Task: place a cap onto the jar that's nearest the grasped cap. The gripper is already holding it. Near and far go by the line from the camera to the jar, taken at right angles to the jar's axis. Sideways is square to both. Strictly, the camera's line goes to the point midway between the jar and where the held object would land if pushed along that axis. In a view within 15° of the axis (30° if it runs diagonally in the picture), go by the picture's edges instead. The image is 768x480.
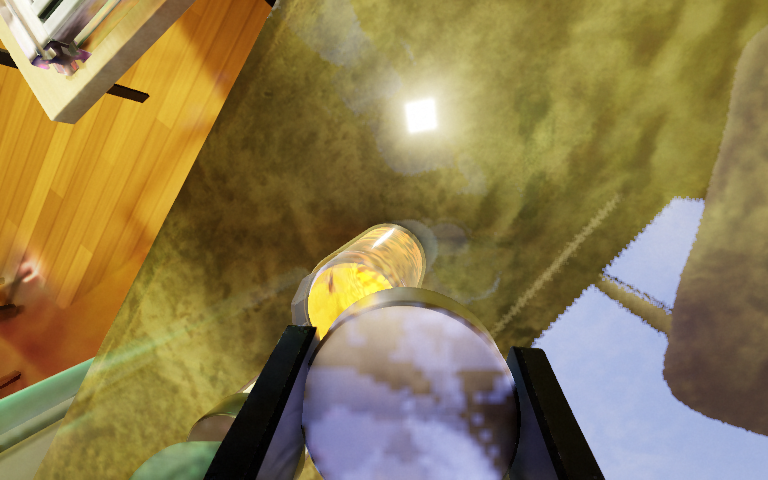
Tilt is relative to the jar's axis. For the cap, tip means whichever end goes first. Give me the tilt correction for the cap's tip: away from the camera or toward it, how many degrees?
Toward the camera, 10°
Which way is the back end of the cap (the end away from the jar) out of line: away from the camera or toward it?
Toward it
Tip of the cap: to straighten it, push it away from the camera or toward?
Toward
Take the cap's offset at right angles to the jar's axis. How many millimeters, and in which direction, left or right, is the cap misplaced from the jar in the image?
23.4 mm, right
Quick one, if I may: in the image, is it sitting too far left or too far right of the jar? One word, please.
right
